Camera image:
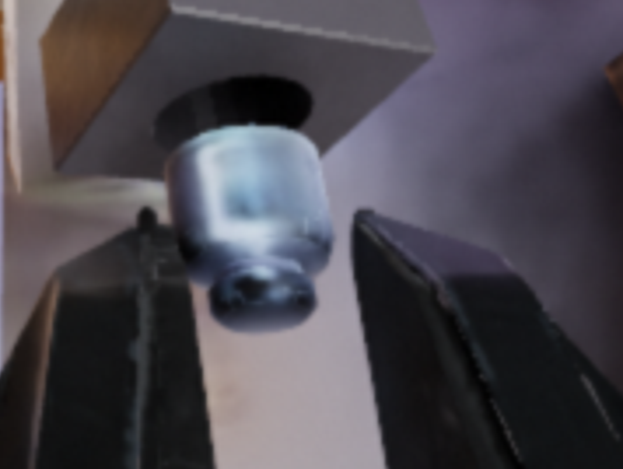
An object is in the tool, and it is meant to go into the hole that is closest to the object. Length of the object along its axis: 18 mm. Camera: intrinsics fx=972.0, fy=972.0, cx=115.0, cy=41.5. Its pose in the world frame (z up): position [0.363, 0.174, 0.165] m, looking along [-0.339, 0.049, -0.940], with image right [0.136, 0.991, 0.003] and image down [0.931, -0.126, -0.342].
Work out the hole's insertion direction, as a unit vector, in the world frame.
[-0.96, 0.00, -0.27]
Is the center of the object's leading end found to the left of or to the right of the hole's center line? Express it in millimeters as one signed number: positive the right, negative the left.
-0.3
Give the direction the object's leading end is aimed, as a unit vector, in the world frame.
[-0.95, 0.07, -0.30]
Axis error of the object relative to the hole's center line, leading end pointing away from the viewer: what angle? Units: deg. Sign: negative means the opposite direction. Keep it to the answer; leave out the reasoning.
3
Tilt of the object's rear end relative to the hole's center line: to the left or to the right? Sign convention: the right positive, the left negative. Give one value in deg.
-4
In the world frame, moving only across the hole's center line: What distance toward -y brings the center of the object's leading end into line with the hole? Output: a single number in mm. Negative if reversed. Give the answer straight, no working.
-0.5
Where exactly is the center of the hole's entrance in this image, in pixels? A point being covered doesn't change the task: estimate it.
[232, 119]
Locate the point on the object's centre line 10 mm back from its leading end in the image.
[252, 244]
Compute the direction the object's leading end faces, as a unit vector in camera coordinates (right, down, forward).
[-0.06, -0.79, 0.61]
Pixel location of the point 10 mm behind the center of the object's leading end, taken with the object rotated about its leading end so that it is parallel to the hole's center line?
[259, 245]
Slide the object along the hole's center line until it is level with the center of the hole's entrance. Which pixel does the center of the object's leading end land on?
[229, 116]
